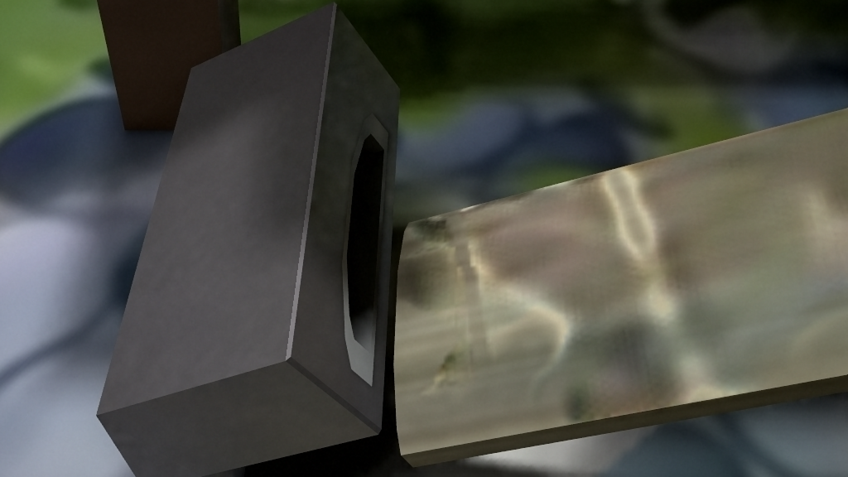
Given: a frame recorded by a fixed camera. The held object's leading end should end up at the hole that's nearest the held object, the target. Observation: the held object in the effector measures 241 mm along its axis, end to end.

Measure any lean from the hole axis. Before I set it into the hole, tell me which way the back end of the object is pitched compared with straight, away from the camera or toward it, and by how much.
Away from the camera by 4°
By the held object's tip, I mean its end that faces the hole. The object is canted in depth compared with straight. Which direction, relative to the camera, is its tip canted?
Toward the camera
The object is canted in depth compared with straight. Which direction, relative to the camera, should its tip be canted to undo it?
Away from the camera
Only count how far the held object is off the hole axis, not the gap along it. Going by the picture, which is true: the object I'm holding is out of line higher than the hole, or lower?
lower
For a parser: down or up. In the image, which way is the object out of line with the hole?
down
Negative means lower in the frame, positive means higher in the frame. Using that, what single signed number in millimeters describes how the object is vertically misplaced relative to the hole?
-19 mm
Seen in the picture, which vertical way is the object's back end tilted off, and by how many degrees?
Down, 3°
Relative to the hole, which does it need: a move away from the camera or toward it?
away
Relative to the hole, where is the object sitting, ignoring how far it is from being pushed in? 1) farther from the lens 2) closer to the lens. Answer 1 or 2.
2
